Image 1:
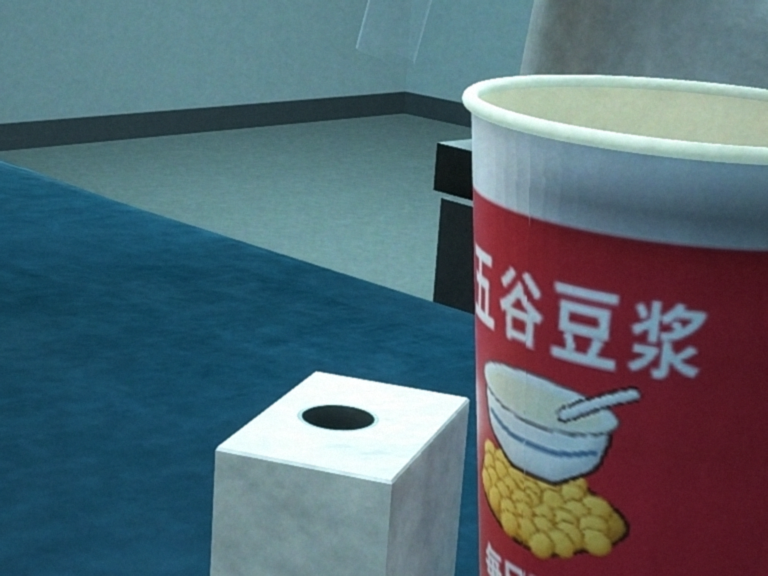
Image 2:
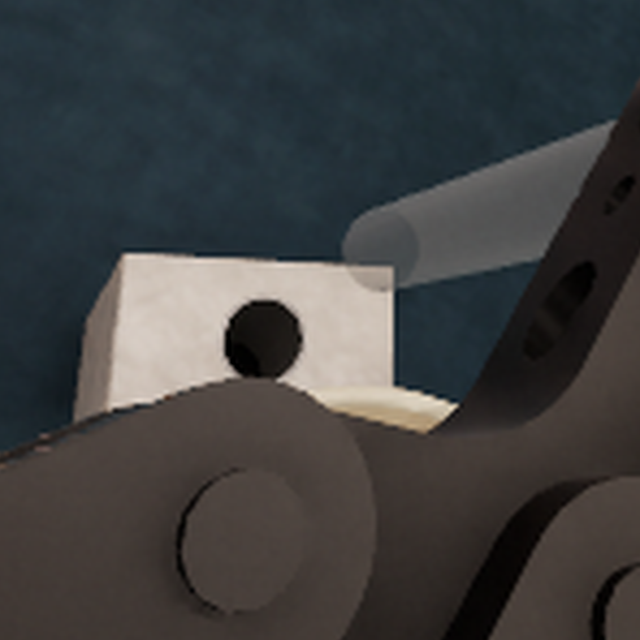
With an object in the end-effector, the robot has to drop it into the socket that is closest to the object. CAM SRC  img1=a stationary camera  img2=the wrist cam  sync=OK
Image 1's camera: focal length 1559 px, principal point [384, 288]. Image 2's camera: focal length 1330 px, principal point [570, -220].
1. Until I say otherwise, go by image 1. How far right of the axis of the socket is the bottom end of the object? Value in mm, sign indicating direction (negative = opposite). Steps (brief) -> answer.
Leading end at [385, 55], socket at [338, 417]
Gap along the axis ≈ 71.3 mm
Pushed straight in, it lands at [360, 422]
Its miss has a component of 22.3 px right
Scale that way ≈ 5.13 px/mm
Offset = 22.3 / 5.13 = 4.3 mm
Final answer: +4.3
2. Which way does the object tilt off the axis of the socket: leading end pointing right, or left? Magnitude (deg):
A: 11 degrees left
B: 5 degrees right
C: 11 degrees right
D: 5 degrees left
A
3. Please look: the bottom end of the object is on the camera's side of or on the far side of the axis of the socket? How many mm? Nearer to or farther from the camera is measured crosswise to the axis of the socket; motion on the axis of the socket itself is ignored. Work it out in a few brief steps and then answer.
Image 1: leading end at [385, 55], socket at [338, 417]
Image 2: leading end at [381, 249], socket at [263, 340]
Let g be the gap along the axis, d the offset away from image 1's camera, and s the offset to the right in image 1
s ≈ 4.4 mm
In image 1 it looks 66.3 mm out along the axis: 0.94 g + 0.34 d = 66.3
In image 2 it looks 18.9 mm out along the axis: 0.32 g + 0.84 d - 0.45 s = 18.9
Solving: g = 71.4 mm, d = -2.3 mm
Final answer: 2.3 mm to the camera's side
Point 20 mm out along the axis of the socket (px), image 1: [344, 319]
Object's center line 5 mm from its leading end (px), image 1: [392, 28]
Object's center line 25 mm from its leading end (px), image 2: [445, 231]
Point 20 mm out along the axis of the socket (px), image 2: [291, 311]
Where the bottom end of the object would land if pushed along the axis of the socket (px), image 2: [259, 367]
